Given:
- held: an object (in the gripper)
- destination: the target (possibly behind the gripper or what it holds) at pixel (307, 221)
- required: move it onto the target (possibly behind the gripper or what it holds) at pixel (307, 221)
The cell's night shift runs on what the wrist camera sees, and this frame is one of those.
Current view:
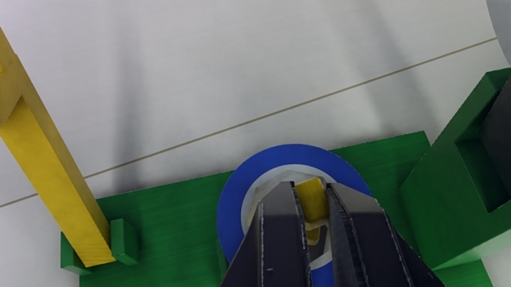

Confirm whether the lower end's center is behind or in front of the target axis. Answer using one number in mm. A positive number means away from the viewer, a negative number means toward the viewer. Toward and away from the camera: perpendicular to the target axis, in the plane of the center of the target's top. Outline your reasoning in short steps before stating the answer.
Lower end at (310, 208), target at (307, 221)
Gap along the axis ≈ 20.4 mm
Pushed straight on, it lands at (306, 228)
Its miss has a component of 6.7 px toward the viewer
Scale that way ≈ 3.13 px/mm
Offset = 6.7 / 3.13 = 2.1 mm
Final answer: -2.1
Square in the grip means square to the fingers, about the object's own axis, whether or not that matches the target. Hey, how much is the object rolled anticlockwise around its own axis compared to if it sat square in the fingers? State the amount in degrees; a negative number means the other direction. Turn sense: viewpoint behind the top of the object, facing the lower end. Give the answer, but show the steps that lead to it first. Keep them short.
Across its lower end, its midline runs from (296, 213) to (324, 203)
Square in the fingers, that would run from (295, 209) to (325, 208)
So it's rolled about 20° anticlockwise
Final answer: 20
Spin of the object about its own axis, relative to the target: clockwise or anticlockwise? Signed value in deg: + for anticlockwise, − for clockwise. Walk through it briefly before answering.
Across its lower end, its midline runs from (296, 213) to (324, 203)
Matched to the target, that would run from (295, 206) to (325, 210)
So it's rolled about 29° anticlockwise
Final answer: 29
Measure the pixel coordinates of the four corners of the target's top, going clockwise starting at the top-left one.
(296, 203), (322, 206), (319, 241), (292, 237)
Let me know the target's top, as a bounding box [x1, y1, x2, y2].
[292, 203, 322, 241]
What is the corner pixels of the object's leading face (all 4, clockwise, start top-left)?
(288, 195), (316, 185), (333, 222), (305, 233)
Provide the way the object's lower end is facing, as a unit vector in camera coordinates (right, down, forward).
[0.05, 0.44, 0.89]
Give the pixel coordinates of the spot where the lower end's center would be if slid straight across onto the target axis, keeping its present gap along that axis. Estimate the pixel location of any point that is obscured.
(312, 201)
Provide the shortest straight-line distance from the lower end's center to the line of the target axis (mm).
2.2 mm
